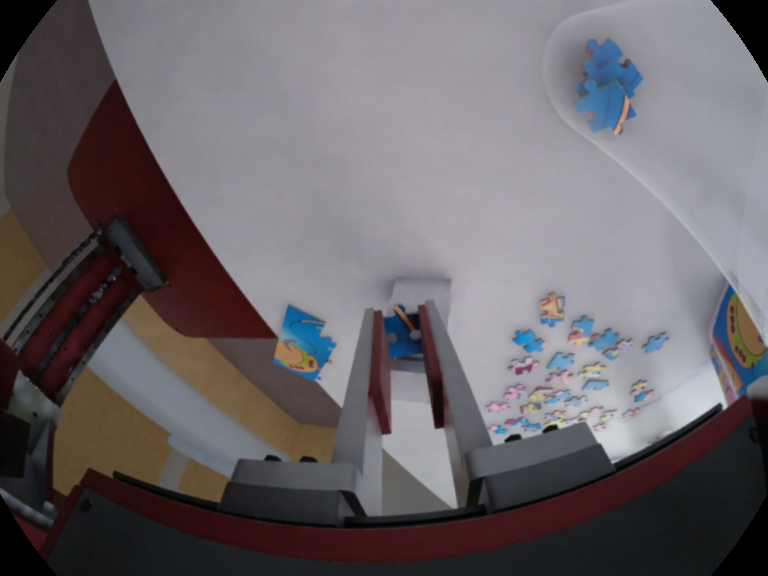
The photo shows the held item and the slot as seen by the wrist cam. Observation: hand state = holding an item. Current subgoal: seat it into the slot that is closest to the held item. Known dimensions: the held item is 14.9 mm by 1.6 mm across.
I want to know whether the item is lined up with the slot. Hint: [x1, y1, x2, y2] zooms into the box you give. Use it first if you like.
[340, 270, 450, 380]
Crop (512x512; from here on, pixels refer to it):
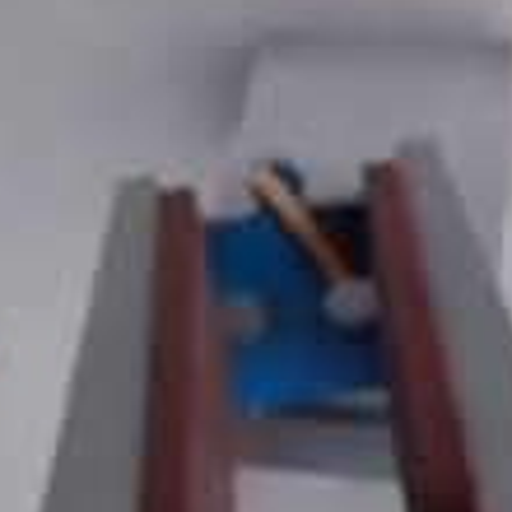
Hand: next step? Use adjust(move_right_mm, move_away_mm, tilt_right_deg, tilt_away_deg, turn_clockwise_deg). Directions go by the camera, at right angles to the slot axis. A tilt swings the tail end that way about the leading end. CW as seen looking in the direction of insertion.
adjust(2.3, 0.1, 1, -14, 15)
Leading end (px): x=308, y=393
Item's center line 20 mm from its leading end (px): x=281, y=208
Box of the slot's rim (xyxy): [250, 395, 422, 430]
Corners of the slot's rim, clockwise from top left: x=255, y=395, x=422, y=410, x=419, y=430, x=250, y=415
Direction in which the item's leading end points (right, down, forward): [0.15, 0.88, 0.46]
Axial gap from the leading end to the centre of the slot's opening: 3.8 mm
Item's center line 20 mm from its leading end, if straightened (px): x=288, y=248
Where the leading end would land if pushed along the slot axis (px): x=311, y=417
